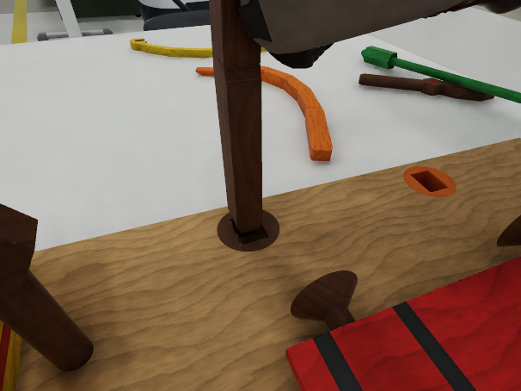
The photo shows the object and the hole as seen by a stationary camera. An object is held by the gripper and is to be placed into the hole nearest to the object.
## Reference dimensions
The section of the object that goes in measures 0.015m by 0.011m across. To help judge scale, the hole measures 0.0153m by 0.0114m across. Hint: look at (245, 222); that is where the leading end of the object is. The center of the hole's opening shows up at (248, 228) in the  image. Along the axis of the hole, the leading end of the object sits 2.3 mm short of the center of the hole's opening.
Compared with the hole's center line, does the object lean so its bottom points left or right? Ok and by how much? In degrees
0°
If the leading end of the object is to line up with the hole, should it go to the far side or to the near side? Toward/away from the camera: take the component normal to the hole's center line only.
near side
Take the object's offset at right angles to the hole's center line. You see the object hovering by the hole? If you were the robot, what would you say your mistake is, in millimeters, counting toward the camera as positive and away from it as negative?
-1 mm
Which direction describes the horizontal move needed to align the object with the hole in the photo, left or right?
Right
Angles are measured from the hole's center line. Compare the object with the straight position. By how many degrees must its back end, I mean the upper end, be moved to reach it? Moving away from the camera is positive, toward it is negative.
-2°
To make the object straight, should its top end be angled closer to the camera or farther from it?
It should be angled closer to the camera.
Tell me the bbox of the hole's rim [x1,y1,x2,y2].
[230, 213, 267, 243]
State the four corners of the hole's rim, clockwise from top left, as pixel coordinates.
(230, 219), (255, 213), (267, 236), (241, 243)
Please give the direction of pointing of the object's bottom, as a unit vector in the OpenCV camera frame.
[-0.04, 0.70, 0.71]
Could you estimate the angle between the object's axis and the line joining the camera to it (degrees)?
48
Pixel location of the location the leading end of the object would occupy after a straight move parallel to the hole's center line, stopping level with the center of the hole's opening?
(245, 226)
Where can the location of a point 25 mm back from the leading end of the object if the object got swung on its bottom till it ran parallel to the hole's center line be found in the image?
(242, 175)
